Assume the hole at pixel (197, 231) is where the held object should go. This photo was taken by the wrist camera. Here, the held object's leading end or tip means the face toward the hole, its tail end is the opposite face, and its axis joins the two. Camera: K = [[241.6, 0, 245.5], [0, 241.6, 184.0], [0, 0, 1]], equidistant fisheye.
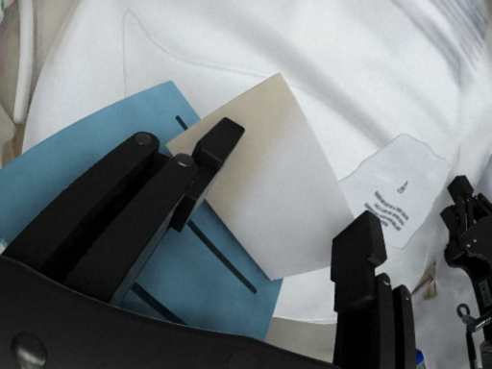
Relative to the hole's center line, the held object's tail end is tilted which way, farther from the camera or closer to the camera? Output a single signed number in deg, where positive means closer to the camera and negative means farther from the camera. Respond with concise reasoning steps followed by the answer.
If it were straight, the held object would be seen about 48° from end-on
It's seen about 55° from end-on
Its tail end leans 55 - 48 = 7° farther from the camera, so its leading end points closer to the camera
=> -7

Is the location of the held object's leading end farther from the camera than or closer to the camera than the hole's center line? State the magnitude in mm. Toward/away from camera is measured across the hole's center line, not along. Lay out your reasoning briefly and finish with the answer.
Leading end at (224, 223), hole at (197, 231)
Gap along the axis ≈ 3.2 mm
Pushed straight in, it lands at (219, 225)
Its miss has a component of 22.6 px farther from the camera
Scale that way ≈ 1.9 px/mm
Offset = 22.6 / 1.9 = 11.9 mm
=> farther, 11.9 mm

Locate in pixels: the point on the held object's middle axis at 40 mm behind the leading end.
(323, 186)

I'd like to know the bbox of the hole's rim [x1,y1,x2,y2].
[127, 147, 255, 292]

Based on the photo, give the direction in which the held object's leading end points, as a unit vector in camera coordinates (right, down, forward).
[-0.82, 0.36, 0.46]
